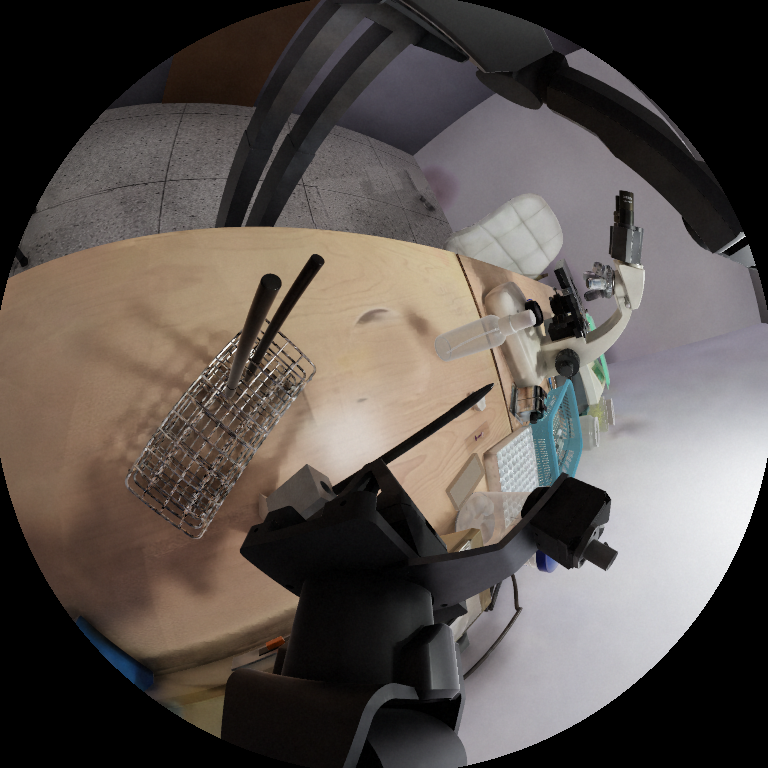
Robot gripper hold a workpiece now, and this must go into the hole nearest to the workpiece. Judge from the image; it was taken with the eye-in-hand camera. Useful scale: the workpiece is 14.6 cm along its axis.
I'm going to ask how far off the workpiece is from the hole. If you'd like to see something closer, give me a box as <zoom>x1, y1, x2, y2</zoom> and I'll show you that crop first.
<zoom>300, 450, 400, 550</zoom>
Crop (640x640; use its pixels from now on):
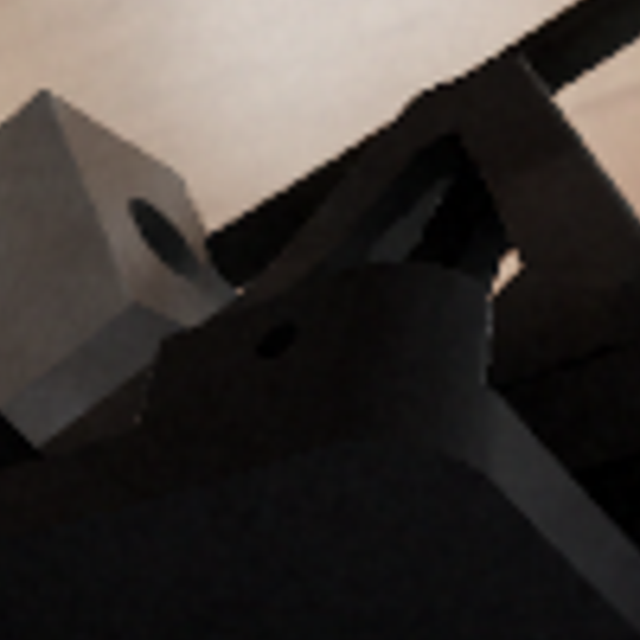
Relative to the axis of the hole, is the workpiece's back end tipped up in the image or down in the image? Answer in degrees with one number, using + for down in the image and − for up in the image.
8
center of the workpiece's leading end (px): [221, 264]
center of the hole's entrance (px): [165, 239]
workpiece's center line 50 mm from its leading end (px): [581, 41]
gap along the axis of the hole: 1.0 mm
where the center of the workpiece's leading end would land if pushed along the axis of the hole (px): [215, 269]
